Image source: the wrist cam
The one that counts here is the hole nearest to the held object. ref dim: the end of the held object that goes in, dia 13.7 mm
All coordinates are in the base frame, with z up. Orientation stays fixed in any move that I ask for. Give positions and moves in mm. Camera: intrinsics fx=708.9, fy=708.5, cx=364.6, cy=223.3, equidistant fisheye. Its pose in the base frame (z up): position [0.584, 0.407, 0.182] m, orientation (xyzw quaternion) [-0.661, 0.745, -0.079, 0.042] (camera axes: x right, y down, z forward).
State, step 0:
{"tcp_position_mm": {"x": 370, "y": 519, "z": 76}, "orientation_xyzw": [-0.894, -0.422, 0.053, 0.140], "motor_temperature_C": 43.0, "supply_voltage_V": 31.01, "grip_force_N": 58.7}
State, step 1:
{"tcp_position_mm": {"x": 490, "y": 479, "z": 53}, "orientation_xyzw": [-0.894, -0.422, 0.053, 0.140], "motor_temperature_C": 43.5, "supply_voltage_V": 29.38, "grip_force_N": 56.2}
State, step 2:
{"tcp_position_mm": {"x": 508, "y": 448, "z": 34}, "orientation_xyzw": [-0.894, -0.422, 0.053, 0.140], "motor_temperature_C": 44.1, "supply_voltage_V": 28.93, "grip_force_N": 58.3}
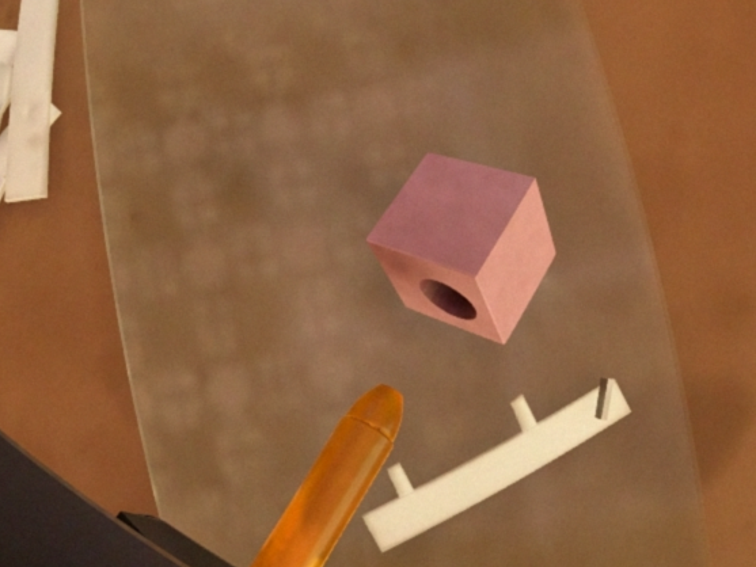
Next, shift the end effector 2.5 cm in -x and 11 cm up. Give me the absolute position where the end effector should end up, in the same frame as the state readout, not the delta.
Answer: {"x": 483, "y": 448, "z": 144}

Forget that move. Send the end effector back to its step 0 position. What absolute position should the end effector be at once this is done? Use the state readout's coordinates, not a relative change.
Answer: {"x": 370, "y": 519, "z": 76}
